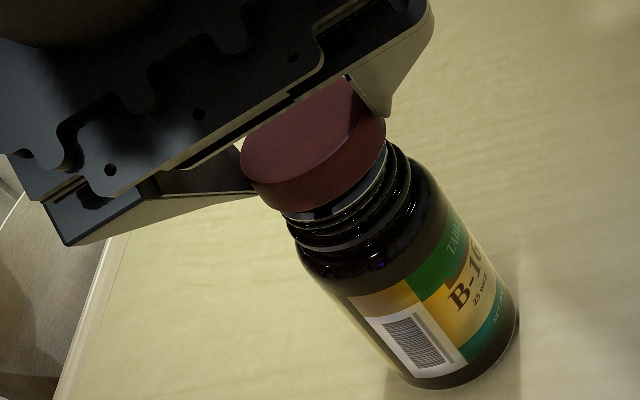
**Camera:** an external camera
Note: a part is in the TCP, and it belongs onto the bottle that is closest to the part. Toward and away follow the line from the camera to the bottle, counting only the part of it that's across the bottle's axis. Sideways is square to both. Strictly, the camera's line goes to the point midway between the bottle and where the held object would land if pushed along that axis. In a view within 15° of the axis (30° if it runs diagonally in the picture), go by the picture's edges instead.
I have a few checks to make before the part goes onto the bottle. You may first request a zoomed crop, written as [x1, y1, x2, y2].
[180, 40, 420, 280]
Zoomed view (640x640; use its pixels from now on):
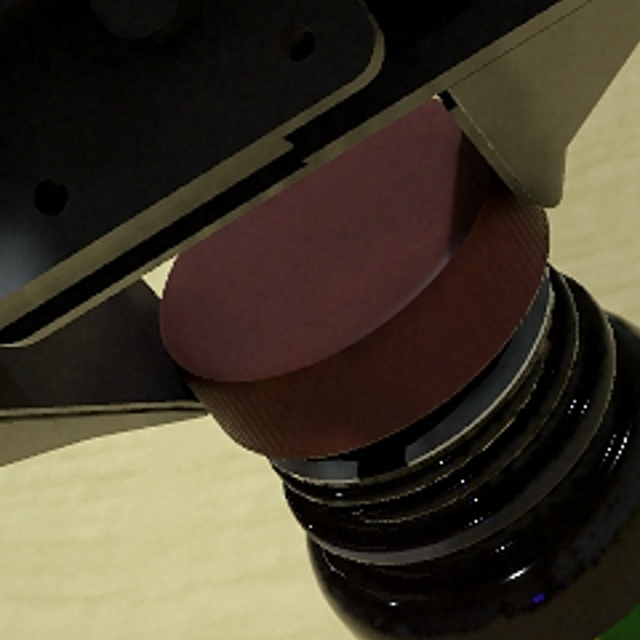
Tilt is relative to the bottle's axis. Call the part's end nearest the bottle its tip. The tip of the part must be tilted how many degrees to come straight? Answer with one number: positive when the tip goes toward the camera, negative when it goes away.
-3°
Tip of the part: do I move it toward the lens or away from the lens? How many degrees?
Away from the lens, 3°
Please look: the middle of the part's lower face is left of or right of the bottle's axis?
Right
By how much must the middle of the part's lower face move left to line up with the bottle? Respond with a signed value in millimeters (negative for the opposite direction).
0.6
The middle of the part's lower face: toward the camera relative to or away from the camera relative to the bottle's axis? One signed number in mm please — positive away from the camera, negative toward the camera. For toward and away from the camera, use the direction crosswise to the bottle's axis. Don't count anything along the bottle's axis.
0.4
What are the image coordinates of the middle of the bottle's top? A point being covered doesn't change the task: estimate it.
[393, 341]
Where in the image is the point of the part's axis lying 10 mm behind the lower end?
[328, 243]
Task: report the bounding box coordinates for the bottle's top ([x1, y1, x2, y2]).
[246, 212, 549, 479]
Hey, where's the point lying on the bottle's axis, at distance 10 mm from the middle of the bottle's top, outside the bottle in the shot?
[347, 279]
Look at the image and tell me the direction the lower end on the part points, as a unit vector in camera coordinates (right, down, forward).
[0.50, 0.64, 0.59]
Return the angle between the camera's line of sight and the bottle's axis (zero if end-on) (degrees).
52
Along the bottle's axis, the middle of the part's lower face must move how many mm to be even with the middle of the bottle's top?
4.4 mm
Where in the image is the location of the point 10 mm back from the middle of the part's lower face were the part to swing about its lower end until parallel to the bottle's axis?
[329, 246]
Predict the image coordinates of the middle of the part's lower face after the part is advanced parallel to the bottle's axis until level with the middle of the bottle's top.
[397, 335]
